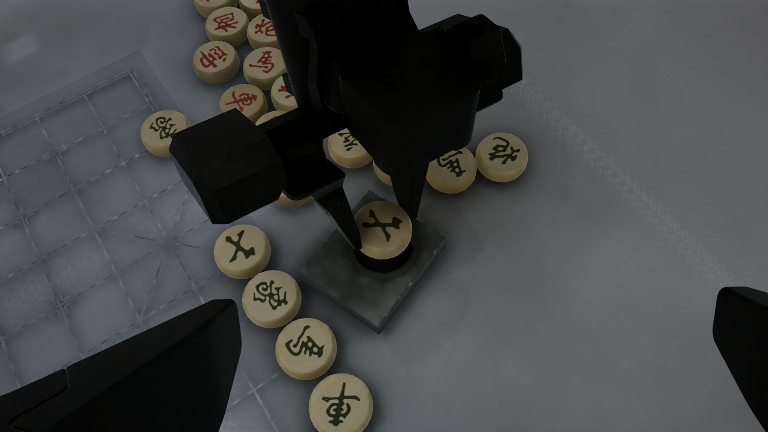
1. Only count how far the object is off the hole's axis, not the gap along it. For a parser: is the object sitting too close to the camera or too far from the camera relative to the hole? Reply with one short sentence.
It is too close to the camera.
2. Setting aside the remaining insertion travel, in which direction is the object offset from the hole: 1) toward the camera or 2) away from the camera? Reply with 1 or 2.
1
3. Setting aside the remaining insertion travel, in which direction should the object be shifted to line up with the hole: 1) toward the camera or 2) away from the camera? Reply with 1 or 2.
2
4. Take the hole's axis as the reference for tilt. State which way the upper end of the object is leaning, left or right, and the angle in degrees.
Right, 6 degrees
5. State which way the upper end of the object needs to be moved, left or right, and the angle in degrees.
Left, 6 degrees
